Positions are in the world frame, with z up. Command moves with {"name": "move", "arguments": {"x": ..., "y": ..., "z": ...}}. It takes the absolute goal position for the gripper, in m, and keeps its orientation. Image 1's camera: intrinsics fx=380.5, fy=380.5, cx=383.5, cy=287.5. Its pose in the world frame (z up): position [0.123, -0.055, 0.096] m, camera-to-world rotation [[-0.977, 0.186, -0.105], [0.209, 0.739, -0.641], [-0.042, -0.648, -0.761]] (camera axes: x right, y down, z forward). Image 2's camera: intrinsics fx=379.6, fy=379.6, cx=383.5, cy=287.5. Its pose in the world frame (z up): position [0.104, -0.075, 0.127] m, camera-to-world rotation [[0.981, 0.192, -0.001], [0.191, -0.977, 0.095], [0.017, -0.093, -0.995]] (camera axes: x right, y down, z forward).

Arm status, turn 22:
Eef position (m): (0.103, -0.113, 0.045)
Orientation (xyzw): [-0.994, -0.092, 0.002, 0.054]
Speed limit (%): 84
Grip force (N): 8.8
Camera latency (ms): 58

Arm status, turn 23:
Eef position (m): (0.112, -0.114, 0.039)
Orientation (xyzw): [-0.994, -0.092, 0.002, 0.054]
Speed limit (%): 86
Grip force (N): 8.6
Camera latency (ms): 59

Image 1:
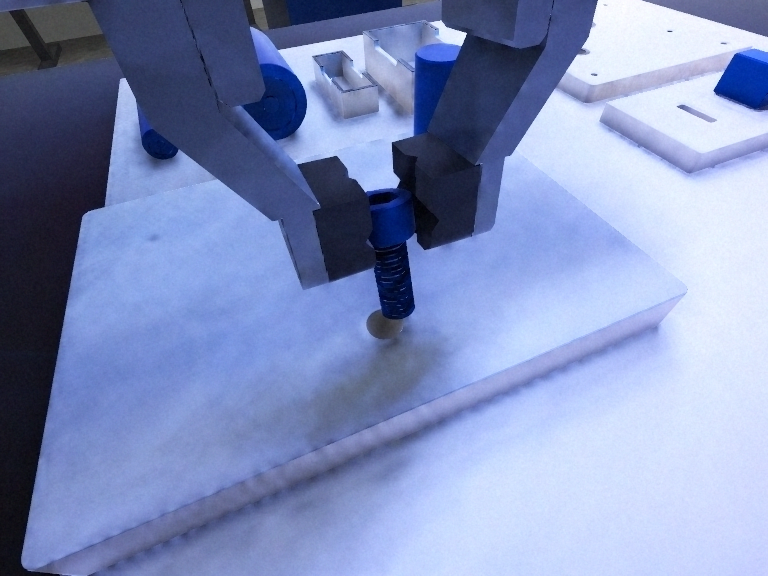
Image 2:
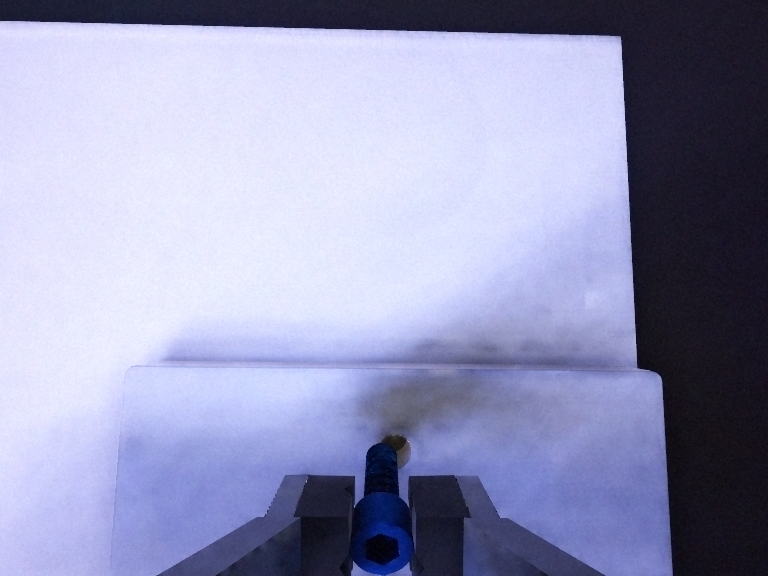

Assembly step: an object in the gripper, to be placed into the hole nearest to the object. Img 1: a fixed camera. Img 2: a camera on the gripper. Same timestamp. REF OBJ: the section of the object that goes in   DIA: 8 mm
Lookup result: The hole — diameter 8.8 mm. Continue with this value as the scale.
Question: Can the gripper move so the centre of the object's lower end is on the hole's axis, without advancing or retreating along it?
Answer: {"name": "move", "arguments": {"x": 0.116, "y": -0.114, "z": 0.039}}
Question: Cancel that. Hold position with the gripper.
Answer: {"name": "move", "arguments": {"x": 0.112, "y": -0.114, "z": 0.039}}
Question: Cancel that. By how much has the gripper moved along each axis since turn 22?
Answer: (0.009, -0.001, -0.006)
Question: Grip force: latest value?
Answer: 8.6 N
